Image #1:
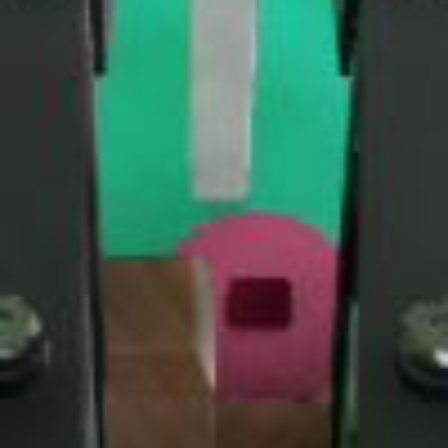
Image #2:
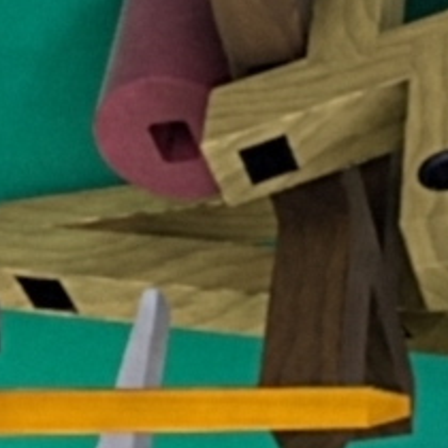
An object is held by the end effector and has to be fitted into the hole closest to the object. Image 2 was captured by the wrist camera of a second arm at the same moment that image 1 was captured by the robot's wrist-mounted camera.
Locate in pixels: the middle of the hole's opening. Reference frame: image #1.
(258, 303)
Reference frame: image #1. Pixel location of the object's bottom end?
(218, 190)
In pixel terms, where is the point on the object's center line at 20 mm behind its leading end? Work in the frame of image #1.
(219, 107)
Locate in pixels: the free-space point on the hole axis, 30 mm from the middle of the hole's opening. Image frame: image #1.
(265, 209)
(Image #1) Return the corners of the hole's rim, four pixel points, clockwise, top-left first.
(222, 277), (291, 277), (294, 329), (223, 329)
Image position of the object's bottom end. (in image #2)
(158, 299)
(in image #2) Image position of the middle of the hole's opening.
(174, 142)
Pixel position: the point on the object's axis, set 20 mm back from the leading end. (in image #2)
(138, 387)
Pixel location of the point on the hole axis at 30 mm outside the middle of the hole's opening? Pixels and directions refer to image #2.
(151, 256)
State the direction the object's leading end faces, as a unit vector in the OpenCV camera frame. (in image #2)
[0.01, -0.79, 0.62]
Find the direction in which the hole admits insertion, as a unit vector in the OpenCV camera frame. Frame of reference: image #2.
[-0.02, -0.78, 0.62]
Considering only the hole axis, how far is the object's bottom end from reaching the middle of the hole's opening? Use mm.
35 mm
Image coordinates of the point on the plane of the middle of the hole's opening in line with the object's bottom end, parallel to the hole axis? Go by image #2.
(184, 166)
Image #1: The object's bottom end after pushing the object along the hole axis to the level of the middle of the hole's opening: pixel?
(215, 301)
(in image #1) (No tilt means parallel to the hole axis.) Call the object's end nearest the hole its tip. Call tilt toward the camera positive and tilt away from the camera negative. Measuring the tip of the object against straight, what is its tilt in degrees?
+2°
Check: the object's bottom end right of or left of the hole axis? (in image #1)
Left
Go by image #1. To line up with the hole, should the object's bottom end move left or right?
Right
